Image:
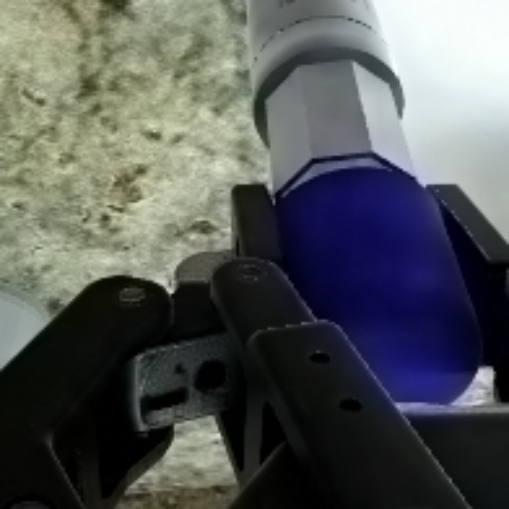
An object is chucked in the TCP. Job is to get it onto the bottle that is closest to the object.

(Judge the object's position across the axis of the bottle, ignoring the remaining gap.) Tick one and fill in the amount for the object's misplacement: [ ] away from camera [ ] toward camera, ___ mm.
Away from camera, 5 mm
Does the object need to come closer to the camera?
Yes.
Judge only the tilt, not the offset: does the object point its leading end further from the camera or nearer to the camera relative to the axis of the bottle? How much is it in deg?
Further, 1 deg
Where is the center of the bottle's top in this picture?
(346, 208)
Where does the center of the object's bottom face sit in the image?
(351, 235)
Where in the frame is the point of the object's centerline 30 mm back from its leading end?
(379, 356)
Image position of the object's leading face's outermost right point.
(440, 218)
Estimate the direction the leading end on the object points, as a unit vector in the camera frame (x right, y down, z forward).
[-0.01, -0.62, 0.78]
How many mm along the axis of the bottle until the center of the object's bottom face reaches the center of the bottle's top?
3 mm
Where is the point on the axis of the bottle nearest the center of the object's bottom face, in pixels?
(348, 219)
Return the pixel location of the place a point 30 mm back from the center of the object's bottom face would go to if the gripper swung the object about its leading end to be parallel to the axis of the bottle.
(375, 357)
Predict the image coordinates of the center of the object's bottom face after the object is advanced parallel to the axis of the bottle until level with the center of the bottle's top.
(349, 225)
